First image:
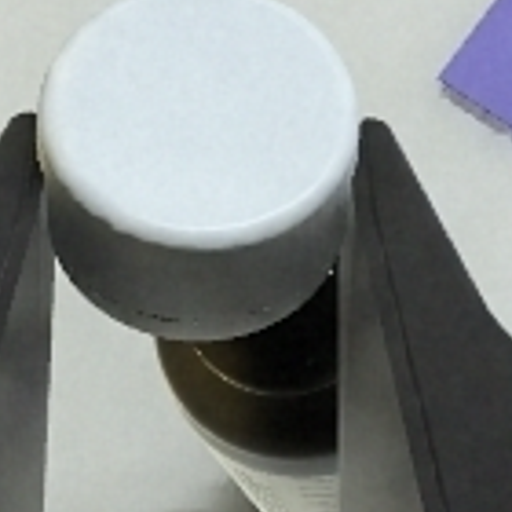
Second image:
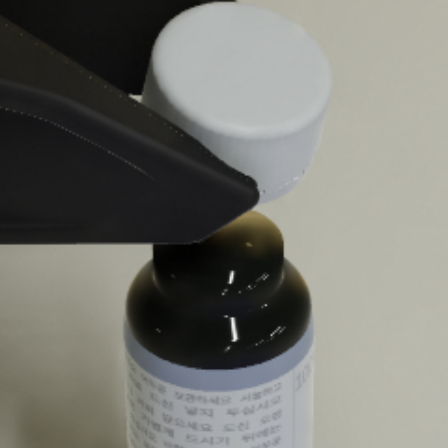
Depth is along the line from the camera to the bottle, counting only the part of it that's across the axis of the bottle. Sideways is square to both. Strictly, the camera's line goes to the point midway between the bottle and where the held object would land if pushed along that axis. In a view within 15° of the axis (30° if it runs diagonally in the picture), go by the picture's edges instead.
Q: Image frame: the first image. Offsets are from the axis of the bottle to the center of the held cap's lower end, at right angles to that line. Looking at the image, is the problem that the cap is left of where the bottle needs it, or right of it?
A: It's left of it.
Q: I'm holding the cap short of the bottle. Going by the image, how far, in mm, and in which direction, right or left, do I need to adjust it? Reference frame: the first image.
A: 3 mm, right
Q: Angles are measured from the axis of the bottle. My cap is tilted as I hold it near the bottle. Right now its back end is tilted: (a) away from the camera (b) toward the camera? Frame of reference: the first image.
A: a
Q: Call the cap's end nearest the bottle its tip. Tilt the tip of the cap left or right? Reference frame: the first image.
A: Right
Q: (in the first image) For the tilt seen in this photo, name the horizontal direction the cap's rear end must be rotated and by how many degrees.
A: Left, 16°
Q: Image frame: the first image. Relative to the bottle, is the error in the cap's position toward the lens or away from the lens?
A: Away from the lens
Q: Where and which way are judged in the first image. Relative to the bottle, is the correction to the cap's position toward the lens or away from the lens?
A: Toward the lens
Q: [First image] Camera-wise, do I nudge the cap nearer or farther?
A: nearer
